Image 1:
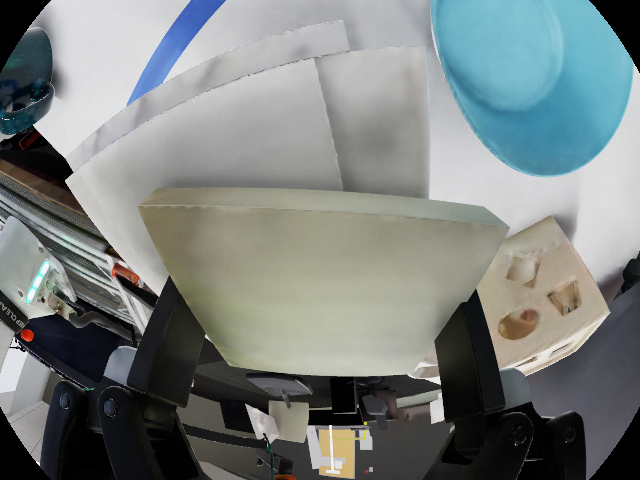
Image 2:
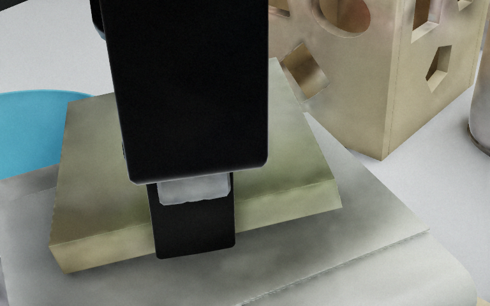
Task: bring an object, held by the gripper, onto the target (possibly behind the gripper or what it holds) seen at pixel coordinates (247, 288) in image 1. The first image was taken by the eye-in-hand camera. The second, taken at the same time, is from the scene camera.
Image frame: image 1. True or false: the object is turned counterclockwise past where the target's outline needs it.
False
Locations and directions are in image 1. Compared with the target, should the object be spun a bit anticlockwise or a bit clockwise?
anticlockwise
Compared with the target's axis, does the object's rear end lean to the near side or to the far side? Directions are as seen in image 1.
near side
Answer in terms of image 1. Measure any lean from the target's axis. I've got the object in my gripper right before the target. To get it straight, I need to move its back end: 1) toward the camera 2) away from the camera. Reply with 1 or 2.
2
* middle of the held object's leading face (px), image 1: [318, 305]
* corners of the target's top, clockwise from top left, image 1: [74, 171], [315, 55], [370, 348], [235, 350]
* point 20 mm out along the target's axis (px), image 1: [233, 345]
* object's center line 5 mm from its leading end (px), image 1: [318, 318]
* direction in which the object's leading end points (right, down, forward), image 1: [0.03, -0.64, 0.77]
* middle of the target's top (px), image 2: [199, 215]
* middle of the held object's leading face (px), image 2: [192, 160]
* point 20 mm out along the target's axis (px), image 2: [192, 161]
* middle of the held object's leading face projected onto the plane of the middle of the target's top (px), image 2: [193, 169]
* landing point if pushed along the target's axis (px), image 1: [319, 295]
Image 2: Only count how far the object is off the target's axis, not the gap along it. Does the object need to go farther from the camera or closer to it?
Closer to the camera, by 23.5 mm.
